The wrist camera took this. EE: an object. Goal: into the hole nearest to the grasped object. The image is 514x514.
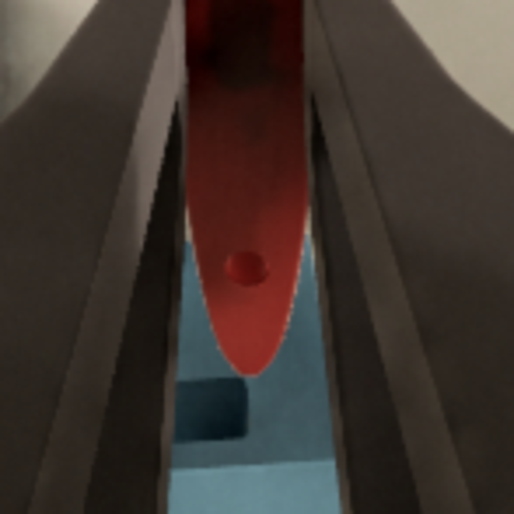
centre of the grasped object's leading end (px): [250, 359]
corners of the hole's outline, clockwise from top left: [103, 385], [246, 376], [251, 438], [99, 448]
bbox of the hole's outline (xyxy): [99, 376, 251, 448]
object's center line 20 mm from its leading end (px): [247, 205]
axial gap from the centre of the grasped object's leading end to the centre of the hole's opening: 0.57 cm
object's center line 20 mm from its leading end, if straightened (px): [244, 198]
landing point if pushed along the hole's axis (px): [251, 403]
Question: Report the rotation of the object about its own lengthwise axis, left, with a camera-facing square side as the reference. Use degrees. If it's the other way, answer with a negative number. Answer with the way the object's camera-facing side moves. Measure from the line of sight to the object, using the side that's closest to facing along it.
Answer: 4
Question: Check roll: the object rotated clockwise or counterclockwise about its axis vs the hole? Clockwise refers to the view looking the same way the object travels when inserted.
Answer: clockwise
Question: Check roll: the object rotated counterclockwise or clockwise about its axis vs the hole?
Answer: clockwise
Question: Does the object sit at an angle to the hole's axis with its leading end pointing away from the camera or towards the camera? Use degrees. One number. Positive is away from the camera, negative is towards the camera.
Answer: 3
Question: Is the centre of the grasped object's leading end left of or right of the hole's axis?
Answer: right
